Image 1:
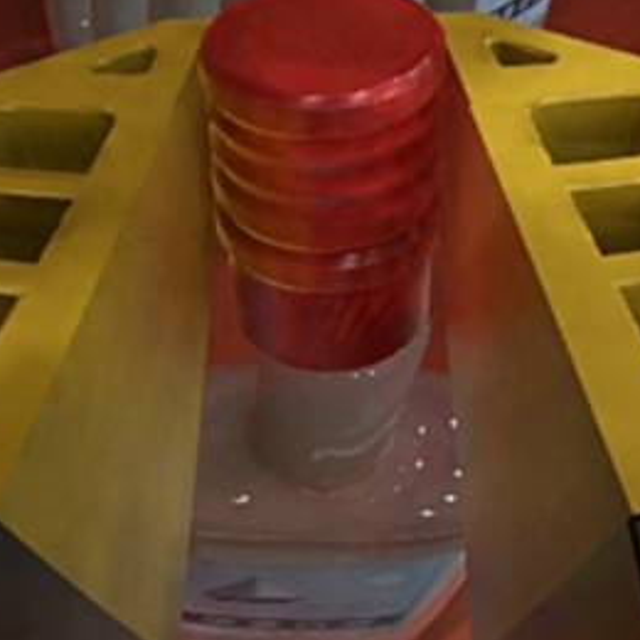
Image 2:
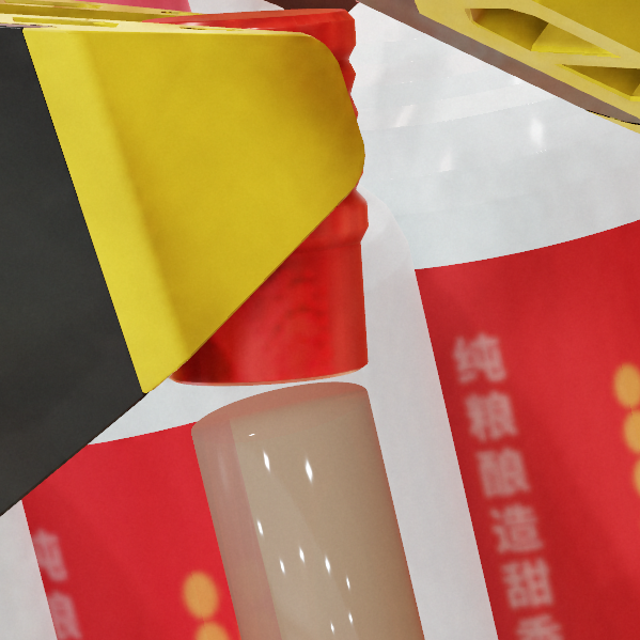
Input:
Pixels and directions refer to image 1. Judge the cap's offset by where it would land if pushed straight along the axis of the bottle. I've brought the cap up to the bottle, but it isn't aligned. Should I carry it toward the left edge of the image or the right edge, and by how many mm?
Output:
The right edge, 2.2 mm

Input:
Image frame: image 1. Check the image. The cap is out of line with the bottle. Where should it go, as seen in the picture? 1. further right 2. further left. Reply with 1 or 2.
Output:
1

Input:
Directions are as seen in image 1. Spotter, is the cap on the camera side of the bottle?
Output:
Yes

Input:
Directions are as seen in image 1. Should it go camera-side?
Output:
No.

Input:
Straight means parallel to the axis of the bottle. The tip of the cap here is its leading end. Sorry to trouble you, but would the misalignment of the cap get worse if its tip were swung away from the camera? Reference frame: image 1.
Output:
No

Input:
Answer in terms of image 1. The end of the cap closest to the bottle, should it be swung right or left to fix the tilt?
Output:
It should be swung left.
